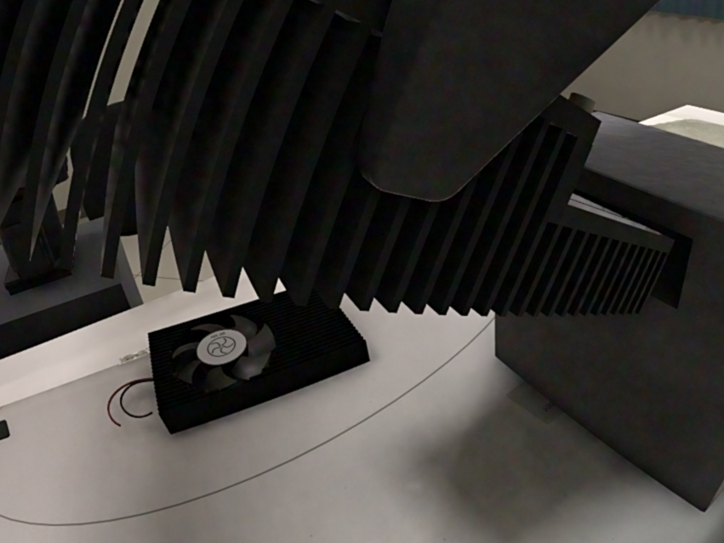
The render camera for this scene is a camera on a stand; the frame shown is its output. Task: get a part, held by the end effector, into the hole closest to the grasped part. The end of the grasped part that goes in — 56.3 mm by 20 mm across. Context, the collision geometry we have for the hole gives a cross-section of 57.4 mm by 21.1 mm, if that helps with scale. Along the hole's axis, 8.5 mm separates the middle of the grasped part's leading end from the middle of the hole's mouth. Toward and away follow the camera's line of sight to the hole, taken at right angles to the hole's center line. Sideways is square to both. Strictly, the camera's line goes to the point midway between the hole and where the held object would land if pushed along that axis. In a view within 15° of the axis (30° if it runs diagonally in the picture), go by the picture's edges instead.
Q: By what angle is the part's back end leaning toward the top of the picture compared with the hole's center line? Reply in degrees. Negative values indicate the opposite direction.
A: 19.1
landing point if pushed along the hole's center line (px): (592,224)

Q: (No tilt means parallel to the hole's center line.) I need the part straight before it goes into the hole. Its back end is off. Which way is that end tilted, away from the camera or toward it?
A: Toward the camera.

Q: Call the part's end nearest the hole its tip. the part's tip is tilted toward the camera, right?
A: no
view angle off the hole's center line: 45.8 degrees
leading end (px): (571,233)

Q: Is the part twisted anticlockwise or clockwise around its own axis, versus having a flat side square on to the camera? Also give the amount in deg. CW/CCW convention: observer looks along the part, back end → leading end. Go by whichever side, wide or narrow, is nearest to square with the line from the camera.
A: clockwise, 11.3 degrees

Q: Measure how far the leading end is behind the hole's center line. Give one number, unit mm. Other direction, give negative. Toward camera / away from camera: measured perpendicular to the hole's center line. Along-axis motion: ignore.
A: 1.1

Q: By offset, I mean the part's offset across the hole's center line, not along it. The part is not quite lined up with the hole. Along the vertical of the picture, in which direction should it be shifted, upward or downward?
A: Downward
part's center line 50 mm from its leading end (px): (433,197)
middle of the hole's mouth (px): (600,234)
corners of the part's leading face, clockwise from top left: (516,167), (674,239), (640,314), (490,226)

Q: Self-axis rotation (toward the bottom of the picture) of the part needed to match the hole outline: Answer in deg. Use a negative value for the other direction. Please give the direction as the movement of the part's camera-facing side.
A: -1.5

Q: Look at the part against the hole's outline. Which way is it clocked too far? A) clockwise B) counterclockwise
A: A
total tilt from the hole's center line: 28.4 degrees
